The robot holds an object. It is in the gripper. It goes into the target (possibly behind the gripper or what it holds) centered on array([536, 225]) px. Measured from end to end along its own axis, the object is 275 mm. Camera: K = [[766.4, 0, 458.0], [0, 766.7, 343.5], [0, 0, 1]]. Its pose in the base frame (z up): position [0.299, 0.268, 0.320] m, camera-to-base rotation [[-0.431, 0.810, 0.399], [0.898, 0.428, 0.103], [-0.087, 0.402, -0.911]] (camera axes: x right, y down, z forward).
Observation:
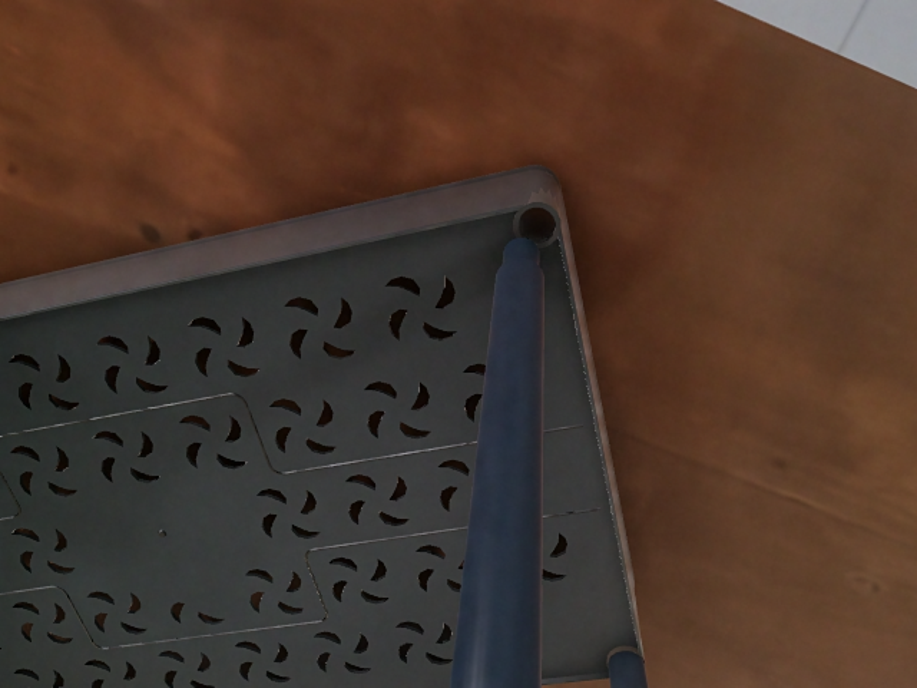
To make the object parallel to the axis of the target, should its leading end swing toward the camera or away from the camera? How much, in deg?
Away, 10°

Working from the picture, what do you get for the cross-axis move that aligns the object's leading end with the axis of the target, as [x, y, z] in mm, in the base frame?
[-10.7, 0.4, 0.0]

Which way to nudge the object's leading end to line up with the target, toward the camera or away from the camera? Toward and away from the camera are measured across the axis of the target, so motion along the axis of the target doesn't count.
Toward

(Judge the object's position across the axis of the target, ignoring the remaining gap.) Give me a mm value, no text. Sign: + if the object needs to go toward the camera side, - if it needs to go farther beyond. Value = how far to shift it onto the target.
9.4

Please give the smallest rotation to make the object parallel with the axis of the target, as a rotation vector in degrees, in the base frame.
[4, -10, 0]

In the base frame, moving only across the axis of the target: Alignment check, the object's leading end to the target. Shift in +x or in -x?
-x

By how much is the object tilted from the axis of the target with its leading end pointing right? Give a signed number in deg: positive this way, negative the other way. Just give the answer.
1

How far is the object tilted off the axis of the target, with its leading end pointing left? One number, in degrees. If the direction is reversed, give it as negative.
-1
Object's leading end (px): (521, 254)
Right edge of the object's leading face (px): (539, 254)
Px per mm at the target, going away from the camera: 2.8

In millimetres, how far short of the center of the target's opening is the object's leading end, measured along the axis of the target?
Hard to tell from nearly end-on: roughly 0 to 26 mm. A look from the side would settle it.
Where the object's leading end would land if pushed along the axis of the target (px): (521, 251)
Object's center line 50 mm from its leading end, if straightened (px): (519, 305)
